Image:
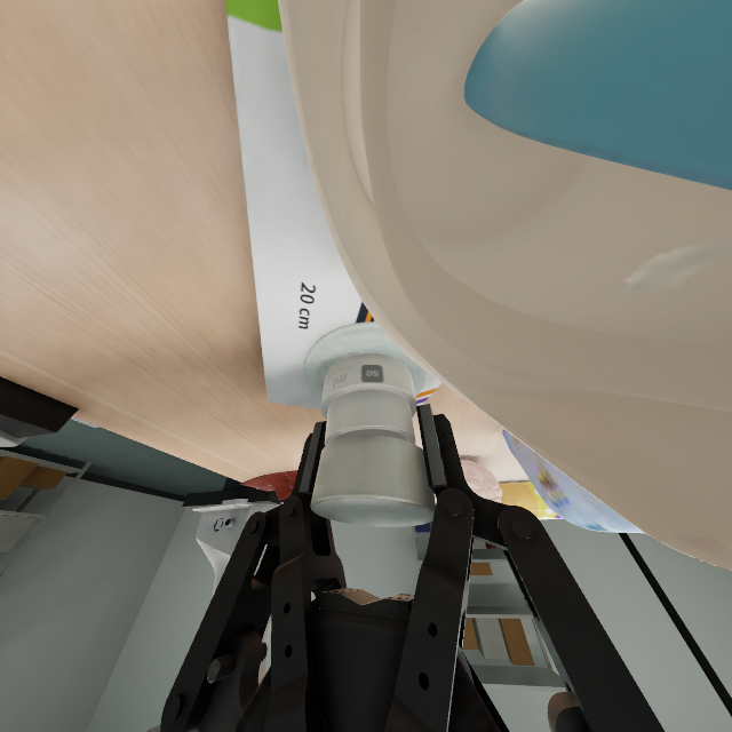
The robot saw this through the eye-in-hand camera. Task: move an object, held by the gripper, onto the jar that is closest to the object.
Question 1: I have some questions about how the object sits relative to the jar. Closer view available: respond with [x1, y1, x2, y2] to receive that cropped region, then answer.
[300, 360, 470, 530]
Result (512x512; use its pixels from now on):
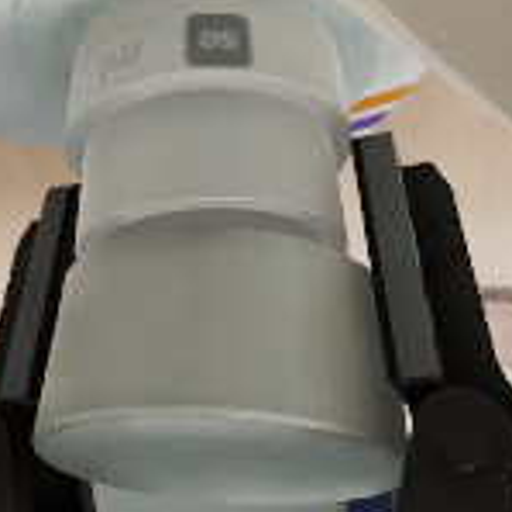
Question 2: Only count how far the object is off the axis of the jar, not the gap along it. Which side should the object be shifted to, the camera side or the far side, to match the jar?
The camera side, 8.2 mm.
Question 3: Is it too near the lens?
No
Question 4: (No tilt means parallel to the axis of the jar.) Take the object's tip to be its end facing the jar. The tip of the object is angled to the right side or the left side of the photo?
It is angled to the right side.
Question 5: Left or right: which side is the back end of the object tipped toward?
Left
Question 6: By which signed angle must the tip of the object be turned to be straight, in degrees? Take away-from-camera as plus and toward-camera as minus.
-4.3°
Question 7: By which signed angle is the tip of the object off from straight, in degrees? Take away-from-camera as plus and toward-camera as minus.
+4.3°
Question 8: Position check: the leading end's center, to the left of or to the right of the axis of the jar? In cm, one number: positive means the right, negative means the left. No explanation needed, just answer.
0.18
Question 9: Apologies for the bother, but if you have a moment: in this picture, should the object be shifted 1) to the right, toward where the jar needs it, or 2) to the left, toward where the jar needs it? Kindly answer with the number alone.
2
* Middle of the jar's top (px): (212, 260)
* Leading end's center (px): (224, 303)
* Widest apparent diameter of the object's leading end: 324 px
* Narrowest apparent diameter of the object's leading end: 132 px
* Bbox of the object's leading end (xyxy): [65, 225, 387, 359]
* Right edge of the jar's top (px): (350, 256)
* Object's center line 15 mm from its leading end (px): (220, 404)
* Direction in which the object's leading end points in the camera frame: [0.06, -0.71, 0.71]
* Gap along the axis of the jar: 0.41 cm
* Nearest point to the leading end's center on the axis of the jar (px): (212, 286)
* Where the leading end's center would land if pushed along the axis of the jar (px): (223, 278)
